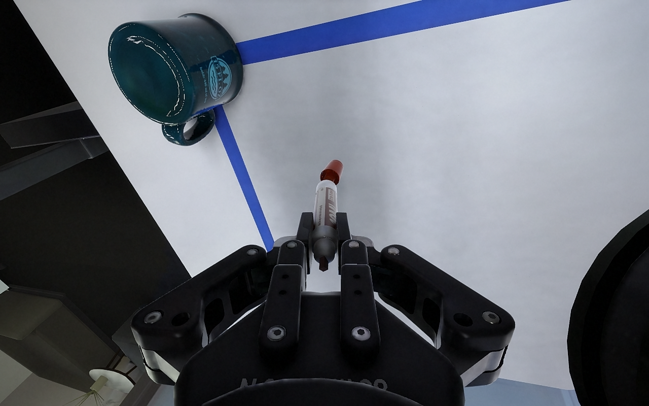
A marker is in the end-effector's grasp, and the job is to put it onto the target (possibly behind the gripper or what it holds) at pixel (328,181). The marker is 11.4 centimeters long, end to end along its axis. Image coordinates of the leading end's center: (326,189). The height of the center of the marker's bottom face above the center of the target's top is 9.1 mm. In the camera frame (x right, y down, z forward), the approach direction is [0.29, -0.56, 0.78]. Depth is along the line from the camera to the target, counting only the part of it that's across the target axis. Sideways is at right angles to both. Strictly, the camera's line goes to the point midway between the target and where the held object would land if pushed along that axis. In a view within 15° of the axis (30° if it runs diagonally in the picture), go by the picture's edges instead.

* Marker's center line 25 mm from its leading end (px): (326,200)
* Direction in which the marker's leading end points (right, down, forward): [0.02, -0.41, 0.91]
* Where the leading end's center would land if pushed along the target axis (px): (329,183)
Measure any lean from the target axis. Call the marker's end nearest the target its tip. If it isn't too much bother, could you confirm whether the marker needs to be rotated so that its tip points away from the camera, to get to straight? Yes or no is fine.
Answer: No
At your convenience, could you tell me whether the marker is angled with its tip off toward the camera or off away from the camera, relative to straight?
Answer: Away
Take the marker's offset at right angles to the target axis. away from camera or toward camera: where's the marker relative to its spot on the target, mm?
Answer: away from camera, 2 mm
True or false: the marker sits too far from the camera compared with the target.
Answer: True
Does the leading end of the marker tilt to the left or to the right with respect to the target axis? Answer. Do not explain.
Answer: Left
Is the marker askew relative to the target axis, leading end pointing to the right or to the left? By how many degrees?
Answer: 9 degrees left
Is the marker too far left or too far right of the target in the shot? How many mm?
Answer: Right, 2 mm
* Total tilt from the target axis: 19 degrees
